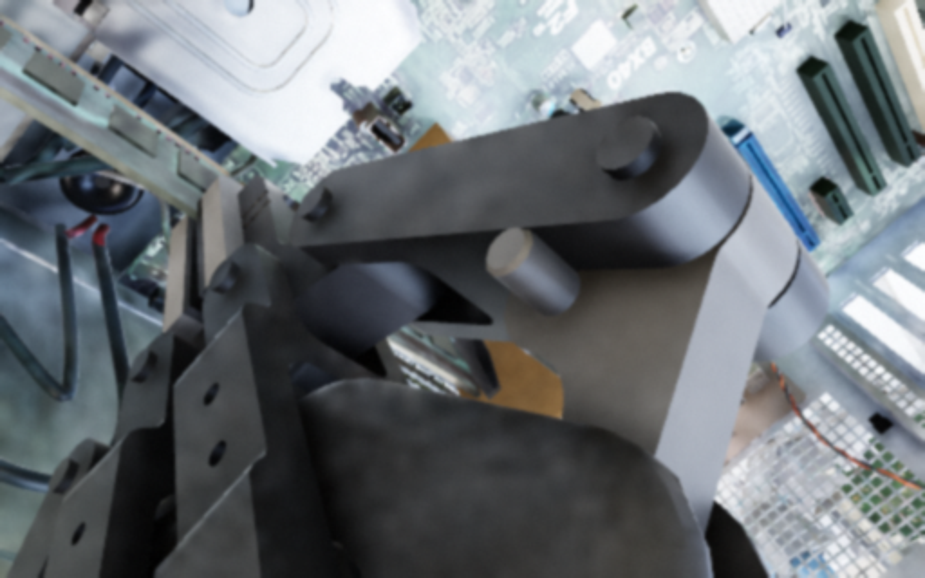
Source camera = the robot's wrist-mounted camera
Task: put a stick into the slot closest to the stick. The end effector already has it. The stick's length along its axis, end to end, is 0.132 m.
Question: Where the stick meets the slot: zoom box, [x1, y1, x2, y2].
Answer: [90, 0, 630, 540]
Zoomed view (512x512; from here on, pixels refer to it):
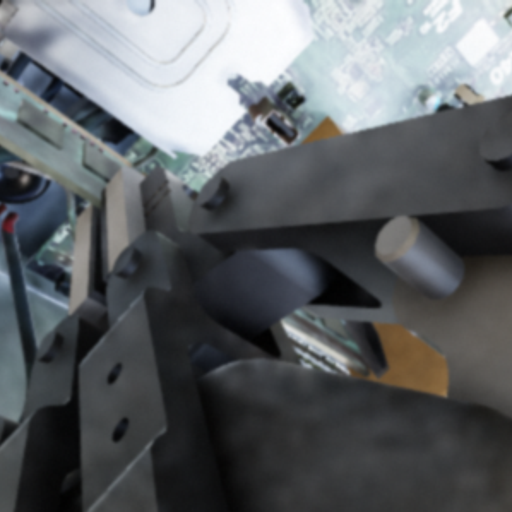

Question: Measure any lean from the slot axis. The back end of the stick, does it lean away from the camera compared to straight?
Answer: Yes

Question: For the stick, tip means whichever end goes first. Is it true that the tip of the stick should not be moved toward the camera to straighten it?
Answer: Yes

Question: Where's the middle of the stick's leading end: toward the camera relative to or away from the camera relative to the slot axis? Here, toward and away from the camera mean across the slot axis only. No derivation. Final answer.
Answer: Toward
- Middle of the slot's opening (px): [360, 329]
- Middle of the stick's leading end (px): [351, 340]
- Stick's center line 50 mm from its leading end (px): [212, 247]
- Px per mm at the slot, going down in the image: 3.5
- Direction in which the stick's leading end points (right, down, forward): [0.65, 0.49, 0.57]
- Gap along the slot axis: 3 mm
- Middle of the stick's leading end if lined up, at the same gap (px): [354, 325]
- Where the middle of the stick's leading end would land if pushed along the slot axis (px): [357, 344]
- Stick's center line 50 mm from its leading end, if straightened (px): [214, 249]
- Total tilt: 2°
